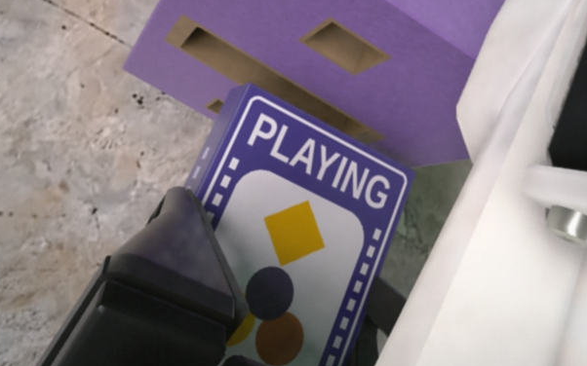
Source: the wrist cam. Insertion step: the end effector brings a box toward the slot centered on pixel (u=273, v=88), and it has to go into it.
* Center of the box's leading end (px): [323, 129]
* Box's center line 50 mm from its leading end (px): [256, 288]
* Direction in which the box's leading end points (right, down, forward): [0.40, -0.87, 0.30]
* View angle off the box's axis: 78°
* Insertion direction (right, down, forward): [0.39, -0.82, 0.42]
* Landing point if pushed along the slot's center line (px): [330, 112]
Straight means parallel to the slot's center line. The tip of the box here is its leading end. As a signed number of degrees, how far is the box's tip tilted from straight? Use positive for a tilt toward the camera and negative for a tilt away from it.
+7°
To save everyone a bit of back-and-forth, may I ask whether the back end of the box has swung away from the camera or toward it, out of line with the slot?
Away
